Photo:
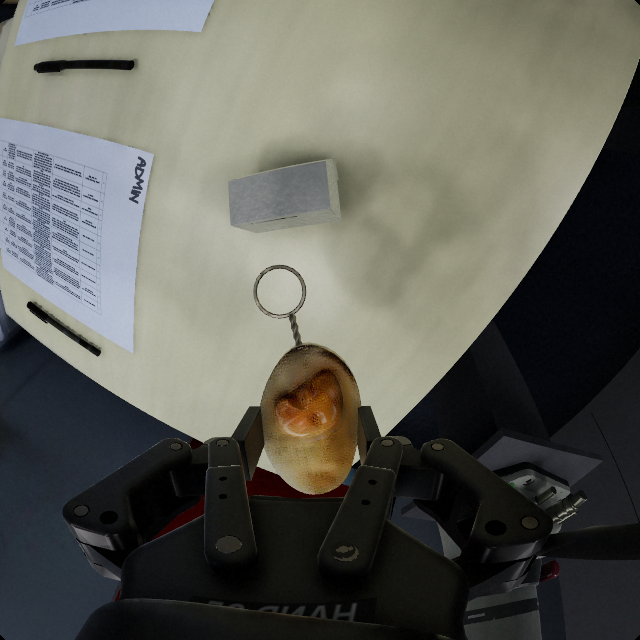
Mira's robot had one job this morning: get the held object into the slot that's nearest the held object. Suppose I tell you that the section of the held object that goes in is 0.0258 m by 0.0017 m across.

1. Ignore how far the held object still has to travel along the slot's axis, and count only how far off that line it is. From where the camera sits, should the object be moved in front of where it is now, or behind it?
behind

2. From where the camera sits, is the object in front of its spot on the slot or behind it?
in front

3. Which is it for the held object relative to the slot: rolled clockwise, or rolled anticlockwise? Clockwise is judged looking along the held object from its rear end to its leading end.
clockwise

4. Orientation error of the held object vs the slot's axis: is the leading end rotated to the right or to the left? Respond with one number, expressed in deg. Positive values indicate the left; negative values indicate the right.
-1

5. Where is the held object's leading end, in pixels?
(276, 264)

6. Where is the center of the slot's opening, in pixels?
(273, 220)

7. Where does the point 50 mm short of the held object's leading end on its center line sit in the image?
(287, 366)

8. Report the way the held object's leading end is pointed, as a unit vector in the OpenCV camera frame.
[-0.08, -0.99, -0.13]

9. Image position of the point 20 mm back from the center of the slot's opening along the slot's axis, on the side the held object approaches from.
(276, 257)

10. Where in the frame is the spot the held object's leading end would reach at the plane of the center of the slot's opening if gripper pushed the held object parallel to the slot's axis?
(272, 213)

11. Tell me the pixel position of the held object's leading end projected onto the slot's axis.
(277, 266)
